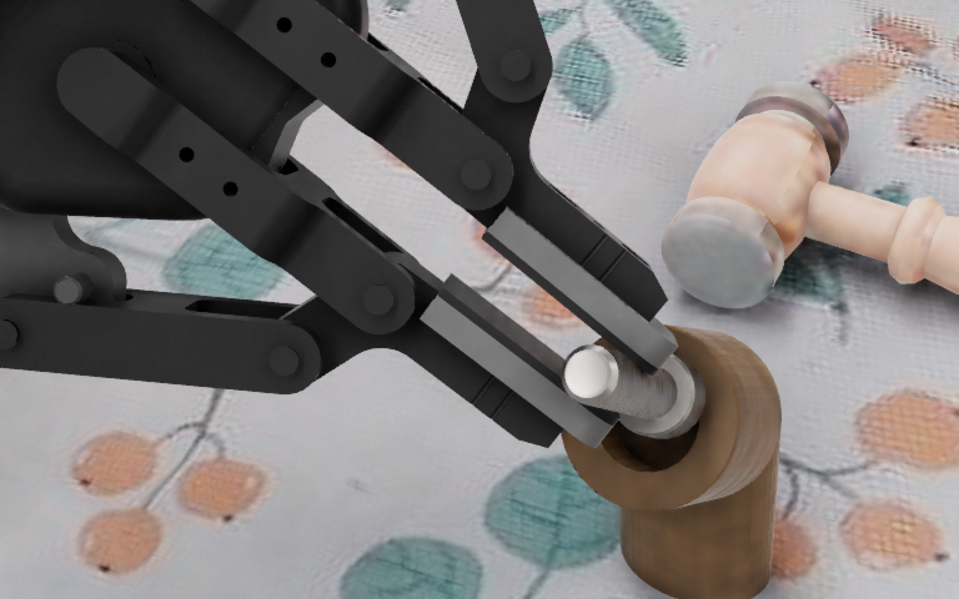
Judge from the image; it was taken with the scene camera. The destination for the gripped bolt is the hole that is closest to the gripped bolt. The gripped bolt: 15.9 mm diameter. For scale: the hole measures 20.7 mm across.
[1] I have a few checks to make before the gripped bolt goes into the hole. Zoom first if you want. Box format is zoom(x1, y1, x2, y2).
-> zoom(530, 240, 850, 560)
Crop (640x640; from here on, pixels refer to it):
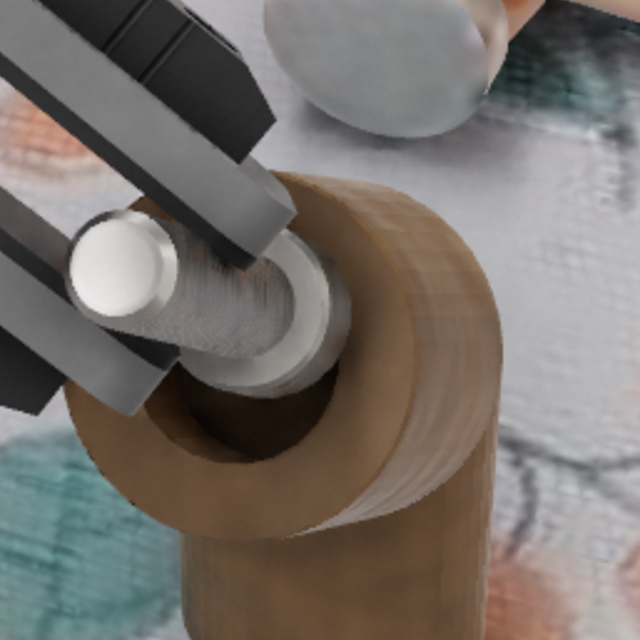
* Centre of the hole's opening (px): (233, 354)
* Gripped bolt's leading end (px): (270, 313)
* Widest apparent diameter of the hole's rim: 220 px
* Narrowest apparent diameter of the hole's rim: 208 px
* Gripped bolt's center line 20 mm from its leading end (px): (213, 296)
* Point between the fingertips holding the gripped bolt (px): (140, 246)
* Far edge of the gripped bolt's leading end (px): (187, 316)
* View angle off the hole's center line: 18 degrees
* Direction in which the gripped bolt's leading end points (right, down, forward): [0.35, 0.13, 0.93]
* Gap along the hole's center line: 2.1 mm
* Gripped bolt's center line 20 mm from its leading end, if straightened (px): (203, 314)
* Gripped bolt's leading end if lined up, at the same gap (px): (226, 355)
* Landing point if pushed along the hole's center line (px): (276, 313)
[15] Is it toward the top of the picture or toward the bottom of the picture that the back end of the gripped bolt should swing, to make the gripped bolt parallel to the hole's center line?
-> Down
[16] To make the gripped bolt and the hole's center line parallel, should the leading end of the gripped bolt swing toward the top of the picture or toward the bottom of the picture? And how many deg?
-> 4 degrees up
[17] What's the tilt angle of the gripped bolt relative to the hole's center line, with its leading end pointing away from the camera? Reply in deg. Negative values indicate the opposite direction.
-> 3
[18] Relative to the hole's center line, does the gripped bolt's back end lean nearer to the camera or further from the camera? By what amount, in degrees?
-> 3 degrees nearer
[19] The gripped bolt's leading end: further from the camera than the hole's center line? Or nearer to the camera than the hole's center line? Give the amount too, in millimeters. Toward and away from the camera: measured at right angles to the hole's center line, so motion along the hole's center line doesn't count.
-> 4.4 mm nearer
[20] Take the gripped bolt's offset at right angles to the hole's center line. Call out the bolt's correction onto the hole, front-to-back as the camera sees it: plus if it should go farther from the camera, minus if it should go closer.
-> +4.4 mm
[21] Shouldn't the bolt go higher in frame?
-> No
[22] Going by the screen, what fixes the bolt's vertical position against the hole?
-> Bring it lower
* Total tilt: 5 degrees
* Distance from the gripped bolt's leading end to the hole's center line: 5.8 mm
